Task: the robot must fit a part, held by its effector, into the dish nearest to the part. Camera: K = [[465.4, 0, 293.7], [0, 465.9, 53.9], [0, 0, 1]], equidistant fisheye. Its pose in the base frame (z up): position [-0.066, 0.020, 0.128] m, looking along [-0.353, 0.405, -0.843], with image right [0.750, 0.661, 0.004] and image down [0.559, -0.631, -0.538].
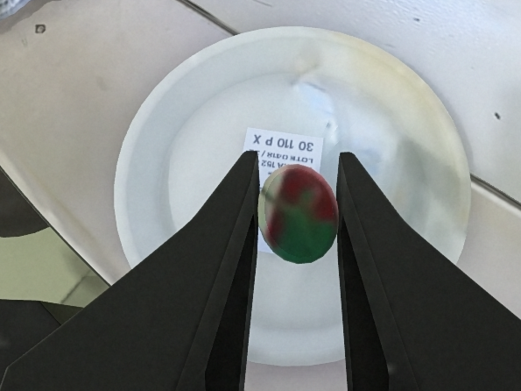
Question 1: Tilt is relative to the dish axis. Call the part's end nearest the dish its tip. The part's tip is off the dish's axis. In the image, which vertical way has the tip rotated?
Up
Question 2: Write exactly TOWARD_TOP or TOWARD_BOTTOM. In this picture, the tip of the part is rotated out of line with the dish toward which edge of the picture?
TOWARD_TOP
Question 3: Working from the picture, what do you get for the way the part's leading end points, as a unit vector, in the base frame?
[-0.07, 0.10, -0.99]
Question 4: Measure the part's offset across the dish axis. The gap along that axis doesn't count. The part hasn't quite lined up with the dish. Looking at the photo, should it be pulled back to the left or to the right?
It should be pulled back to the left.
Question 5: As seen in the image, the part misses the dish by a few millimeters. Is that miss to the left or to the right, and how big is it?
To the right, 1.1 mm
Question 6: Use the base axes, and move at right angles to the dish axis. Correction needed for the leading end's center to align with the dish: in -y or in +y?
+y
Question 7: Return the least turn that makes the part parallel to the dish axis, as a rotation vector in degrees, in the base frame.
[-6, -4, 0]
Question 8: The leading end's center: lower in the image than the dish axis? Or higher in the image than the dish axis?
lower
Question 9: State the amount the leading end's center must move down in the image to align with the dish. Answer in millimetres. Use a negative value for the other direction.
-16.3
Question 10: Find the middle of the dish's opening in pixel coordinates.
[292, 177]
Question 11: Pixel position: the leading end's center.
[297, 215]
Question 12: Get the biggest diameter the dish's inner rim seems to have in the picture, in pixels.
336
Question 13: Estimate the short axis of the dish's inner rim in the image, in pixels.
316
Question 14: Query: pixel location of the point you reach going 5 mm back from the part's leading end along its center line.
[297, 213]
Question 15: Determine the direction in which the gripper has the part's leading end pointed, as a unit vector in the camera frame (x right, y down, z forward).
[0.01, 0.43, 0.90]
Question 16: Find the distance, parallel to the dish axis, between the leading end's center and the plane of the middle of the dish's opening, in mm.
19.9 mm
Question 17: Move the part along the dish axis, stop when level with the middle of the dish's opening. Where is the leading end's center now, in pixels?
[296, 230]
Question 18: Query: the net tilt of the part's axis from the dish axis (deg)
7
